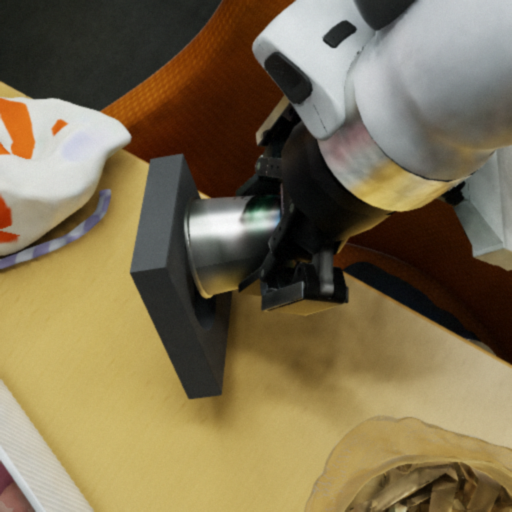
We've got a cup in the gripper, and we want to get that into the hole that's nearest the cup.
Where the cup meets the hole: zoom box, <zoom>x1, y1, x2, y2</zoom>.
<zoom>40, 40, 330, 330</zoom>
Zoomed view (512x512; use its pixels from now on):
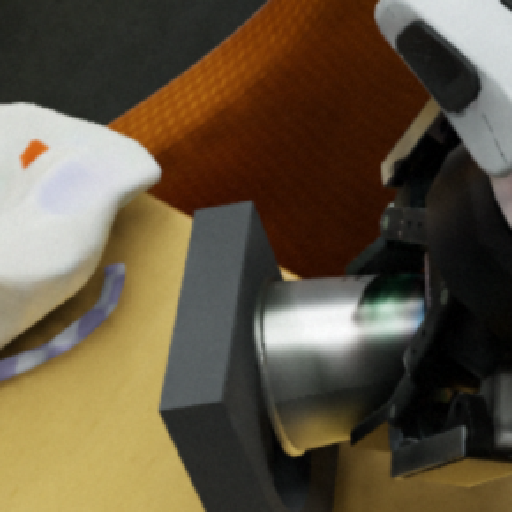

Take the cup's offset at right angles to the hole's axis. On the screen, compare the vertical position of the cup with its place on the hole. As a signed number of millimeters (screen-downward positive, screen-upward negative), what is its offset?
-20.9 mm

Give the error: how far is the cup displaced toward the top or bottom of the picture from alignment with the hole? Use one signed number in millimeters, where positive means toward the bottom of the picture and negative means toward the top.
-20.9 mm

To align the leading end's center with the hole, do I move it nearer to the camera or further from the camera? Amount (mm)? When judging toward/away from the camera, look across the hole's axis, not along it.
Unclear from this view: probably between 6.0 mm nearer and 5.0 mm further. I'd look again from closer, or from another side.

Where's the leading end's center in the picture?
[281, 367]

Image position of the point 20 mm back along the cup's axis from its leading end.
[332, 359]

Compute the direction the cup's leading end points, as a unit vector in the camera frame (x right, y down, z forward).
[-0.97, 0.15, 0.21]

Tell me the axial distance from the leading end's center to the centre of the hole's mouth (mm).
3.0

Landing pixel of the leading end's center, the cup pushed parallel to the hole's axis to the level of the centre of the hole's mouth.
[273, 368]
